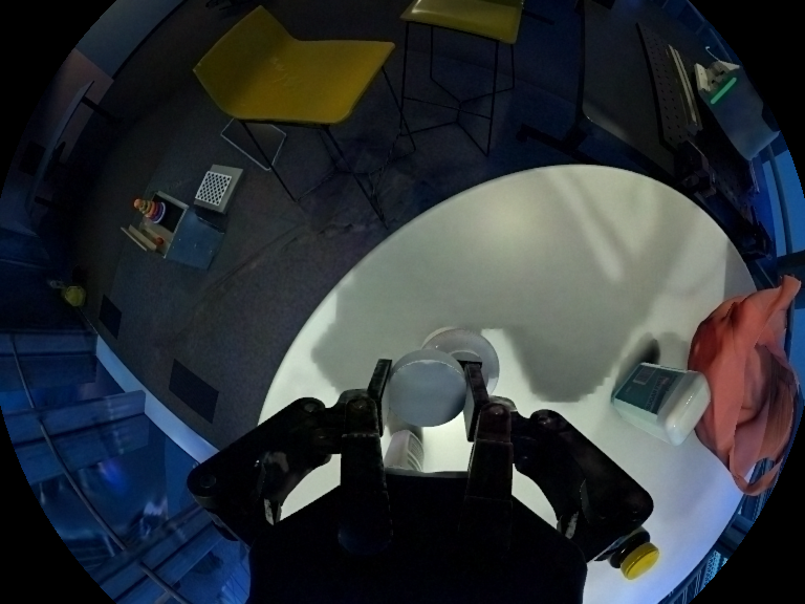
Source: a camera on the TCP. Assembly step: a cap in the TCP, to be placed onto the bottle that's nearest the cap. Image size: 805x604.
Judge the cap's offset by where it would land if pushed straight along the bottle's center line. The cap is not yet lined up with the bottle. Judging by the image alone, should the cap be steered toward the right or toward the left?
Toward the right
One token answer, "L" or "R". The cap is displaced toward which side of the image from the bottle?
L
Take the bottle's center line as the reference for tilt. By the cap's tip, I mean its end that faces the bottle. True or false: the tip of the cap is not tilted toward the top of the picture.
False
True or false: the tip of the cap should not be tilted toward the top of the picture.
True
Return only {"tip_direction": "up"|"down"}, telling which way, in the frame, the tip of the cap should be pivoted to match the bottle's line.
{"tip_direction": "down"}
